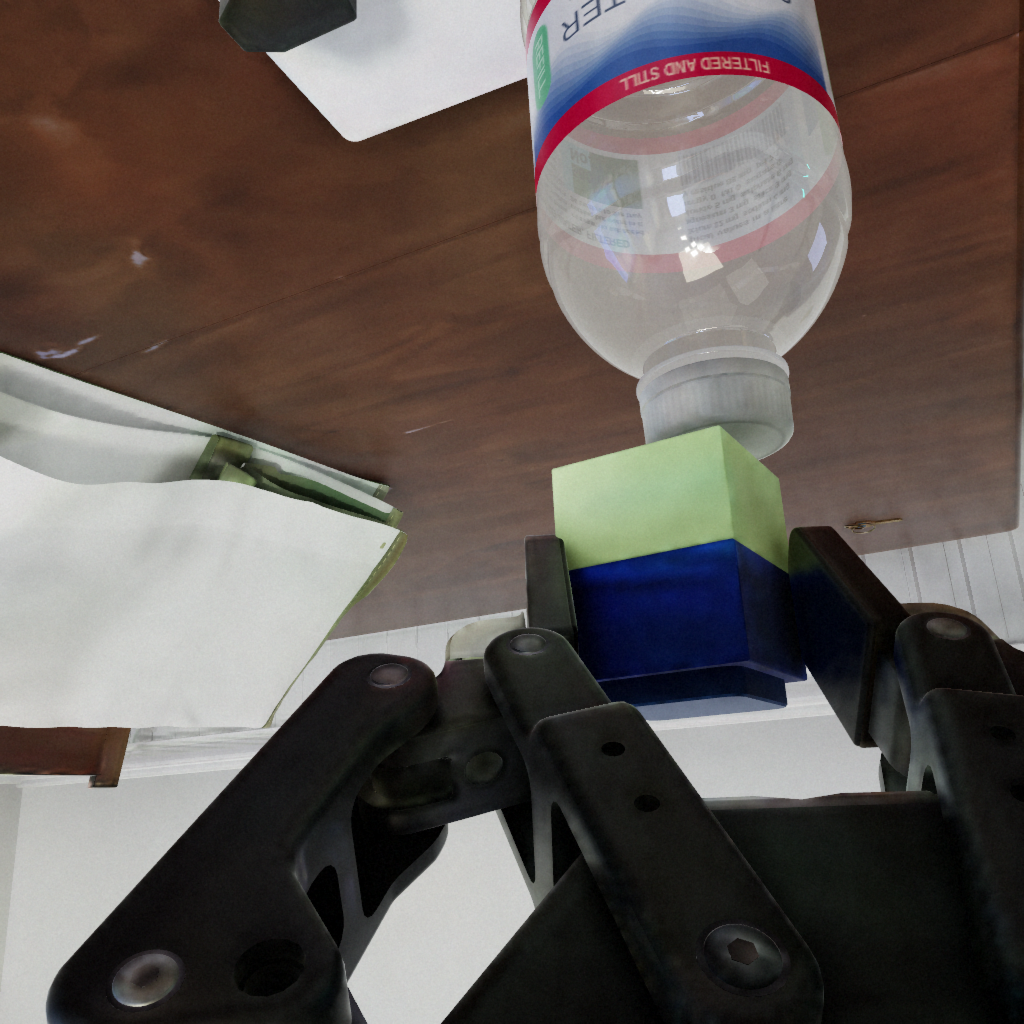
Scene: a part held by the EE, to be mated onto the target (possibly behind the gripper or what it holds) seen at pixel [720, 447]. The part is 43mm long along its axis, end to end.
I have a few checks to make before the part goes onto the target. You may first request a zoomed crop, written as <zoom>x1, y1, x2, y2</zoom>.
<zoom>440, 360, 910, 830</zoom>
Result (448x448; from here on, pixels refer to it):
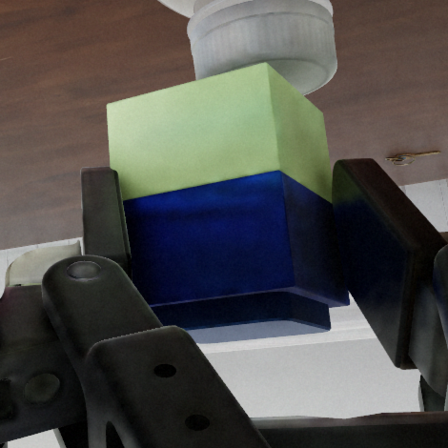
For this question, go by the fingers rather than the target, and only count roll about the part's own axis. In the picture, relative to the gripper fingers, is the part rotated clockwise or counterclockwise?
It's rotated counterclockwise.
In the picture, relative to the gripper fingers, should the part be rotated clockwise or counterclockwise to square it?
It should be rotated clockwise.
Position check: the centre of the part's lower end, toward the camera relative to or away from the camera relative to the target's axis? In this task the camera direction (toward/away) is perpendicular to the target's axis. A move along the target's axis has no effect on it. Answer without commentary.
toward
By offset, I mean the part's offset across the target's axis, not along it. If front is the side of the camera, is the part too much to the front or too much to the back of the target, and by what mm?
Too much to the front, 5.9 mm.
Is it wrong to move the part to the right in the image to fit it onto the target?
No
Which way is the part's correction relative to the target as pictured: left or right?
Right
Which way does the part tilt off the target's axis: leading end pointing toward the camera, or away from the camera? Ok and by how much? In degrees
away, 0.2 degrees
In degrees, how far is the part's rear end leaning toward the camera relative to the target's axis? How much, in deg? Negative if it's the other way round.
0.2
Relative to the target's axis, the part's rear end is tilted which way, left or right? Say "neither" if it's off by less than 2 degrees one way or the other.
neither
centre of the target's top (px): (267,83)
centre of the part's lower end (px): (217,107)
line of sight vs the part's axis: 70.0 degrees
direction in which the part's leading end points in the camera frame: [-0.04, -0.95, 0.32]
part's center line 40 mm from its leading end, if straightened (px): (241,316)
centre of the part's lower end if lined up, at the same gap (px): (270,111)
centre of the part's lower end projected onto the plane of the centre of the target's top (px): (214,79)
